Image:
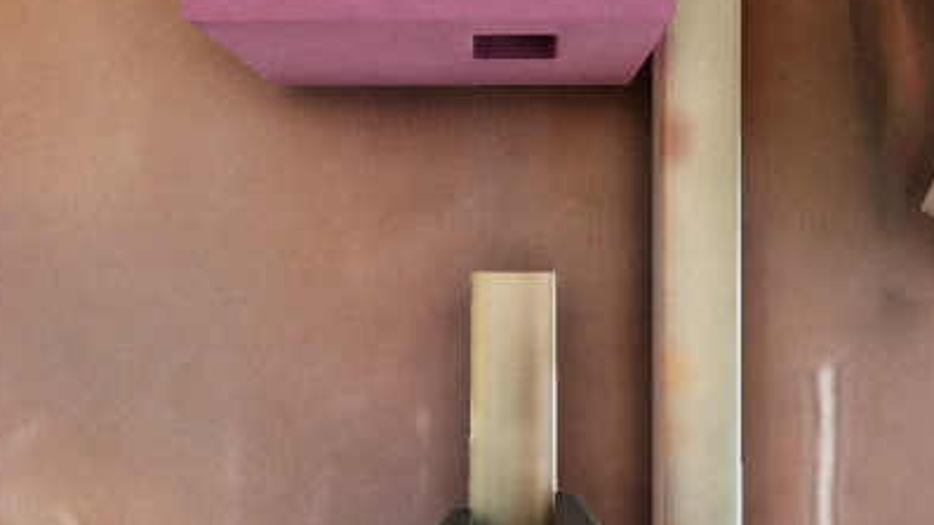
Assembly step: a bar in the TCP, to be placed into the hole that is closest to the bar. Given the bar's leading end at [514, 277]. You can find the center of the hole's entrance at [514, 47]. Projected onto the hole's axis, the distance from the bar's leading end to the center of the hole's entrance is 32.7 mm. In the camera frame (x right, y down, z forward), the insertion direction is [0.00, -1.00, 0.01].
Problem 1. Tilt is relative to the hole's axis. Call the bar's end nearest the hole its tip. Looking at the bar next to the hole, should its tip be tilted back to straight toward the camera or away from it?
Its tip should be tilted back toward the camera.
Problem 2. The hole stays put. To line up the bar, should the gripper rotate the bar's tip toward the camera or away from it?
Rotate the tip 8° toward the camera.
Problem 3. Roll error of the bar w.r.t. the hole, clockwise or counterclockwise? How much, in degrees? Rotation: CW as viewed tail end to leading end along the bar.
counterclockwise, 1°
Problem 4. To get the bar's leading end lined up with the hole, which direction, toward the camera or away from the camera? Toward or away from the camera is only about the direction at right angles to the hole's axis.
toward
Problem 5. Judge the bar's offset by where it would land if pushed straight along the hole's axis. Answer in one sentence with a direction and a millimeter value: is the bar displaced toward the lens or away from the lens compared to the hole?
It is displaced 5.7 mm away from the lens.
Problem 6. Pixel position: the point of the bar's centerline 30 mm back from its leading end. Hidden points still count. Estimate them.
[513, 486]
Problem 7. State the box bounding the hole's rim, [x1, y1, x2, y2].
[467, 34, 562, 58]
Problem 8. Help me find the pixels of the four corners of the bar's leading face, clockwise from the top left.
[471, 272], [557, 272], [553, 281], [476, 281]
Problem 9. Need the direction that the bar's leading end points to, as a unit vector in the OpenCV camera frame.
[0.01, -0.99, 0.15]
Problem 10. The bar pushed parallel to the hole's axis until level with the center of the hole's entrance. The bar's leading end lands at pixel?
[515, 57]
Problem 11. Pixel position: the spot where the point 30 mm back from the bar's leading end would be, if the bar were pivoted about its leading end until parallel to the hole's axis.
[513, 480]
